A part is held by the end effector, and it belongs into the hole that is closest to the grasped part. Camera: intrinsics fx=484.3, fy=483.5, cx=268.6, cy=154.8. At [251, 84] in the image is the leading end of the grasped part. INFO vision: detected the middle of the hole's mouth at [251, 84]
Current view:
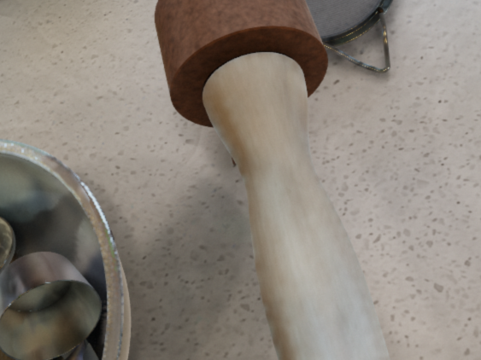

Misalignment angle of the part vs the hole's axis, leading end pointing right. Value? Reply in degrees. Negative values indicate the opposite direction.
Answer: 0.4

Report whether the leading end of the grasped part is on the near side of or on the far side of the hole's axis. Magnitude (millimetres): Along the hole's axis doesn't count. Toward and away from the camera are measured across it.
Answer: Near side, 10 mm

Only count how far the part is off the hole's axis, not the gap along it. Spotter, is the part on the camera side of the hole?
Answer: Yes

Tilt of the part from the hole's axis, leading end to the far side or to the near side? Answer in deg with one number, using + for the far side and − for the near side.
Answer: 4.0

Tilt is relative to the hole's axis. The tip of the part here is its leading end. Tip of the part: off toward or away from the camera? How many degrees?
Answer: Away, 4.0°

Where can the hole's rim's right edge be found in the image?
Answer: [299, 70]

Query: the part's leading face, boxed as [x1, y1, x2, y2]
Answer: [203, 49, 298, 115]

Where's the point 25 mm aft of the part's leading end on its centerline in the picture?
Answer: [265, 130]

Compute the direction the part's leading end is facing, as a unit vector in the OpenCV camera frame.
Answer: [-0.24, -0.83, 0.50]

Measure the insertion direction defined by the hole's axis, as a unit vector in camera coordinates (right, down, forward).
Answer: [-0.26, -0.86, 0.44]

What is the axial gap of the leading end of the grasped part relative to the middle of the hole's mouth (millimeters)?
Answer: 7 mm

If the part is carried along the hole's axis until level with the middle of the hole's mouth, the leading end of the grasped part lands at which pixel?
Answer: [248, 72]
